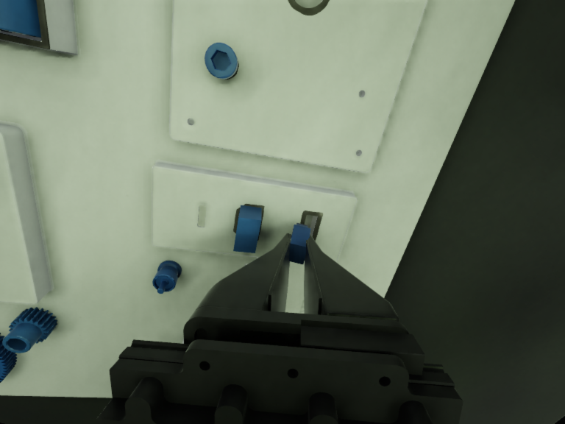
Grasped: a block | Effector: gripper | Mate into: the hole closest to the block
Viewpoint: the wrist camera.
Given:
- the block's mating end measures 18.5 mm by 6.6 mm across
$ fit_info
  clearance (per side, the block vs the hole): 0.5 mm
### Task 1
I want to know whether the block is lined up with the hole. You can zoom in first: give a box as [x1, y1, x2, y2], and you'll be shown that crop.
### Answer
[270, 200, 370, 300]
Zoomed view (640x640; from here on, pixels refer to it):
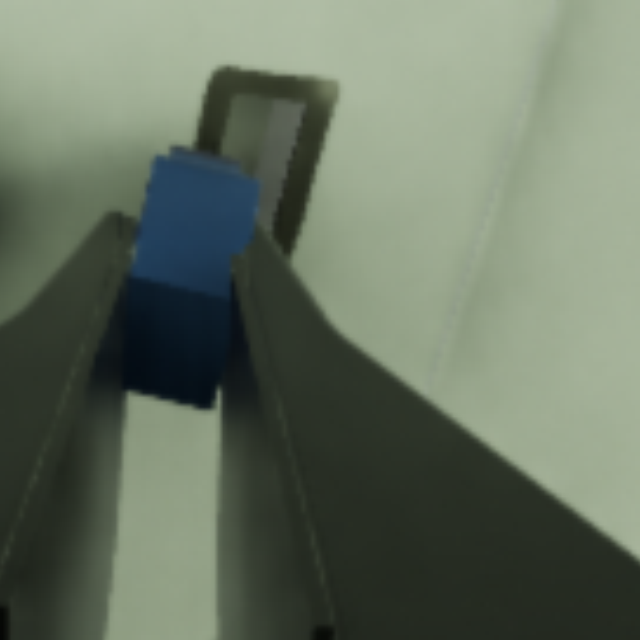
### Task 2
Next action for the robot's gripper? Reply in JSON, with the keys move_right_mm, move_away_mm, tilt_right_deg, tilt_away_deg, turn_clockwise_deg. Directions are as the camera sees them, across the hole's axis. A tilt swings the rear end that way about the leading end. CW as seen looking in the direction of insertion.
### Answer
{"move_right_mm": 7.5, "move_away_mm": -0.5, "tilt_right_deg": 6, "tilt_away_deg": 15, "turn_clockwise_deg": -1}
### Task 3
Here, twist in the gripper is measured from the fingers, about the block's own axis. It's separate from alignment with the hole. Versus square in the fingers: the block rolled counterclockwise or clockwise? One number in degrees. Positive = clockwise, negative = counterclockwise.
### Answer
10
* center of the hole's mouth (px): [248, 187]
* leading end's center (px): [184, 243]
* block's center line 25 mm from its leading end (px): [173, 340]
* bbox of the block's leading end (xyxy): [128, 143, 241, 341]
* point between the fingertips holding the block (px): [184, 282]
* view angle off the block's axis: 18 degrees
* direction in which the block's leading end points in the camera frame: [0.09, -0.22, 0.97]
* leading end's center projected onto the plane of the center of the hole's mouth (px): [175, 215]
